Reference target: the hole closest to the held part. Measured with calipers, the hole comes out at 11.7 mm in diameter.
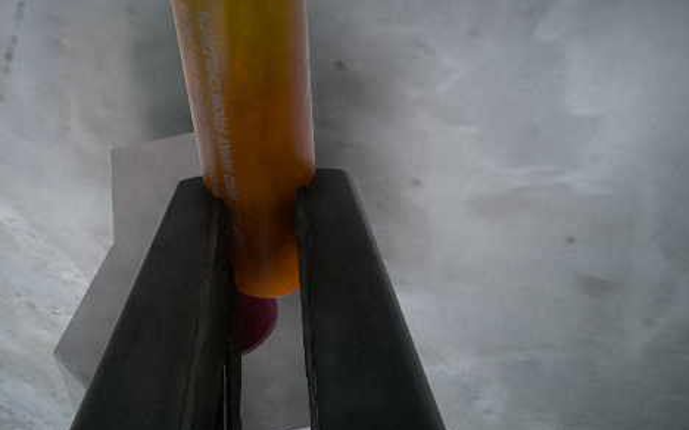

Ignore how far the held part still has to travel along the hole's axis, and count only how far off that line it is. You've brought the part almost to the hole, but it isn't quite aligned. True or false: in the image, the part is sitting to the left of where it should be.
False
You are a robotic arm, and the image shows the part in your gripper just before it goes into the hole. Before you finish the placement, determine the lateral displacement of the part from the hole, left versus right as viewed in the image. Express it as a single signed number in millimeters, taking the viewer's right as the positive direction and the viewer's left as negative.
+5.9 mm
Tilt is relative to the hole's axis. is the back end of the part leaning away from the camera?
no
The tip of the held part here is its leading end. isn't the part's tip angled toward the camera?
no
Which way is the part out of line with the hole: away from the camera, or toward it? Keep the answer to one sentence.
It is out of line toward the camera.
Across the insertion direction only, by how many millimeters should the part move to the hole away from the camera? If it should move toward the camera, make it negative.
+4.1 mm
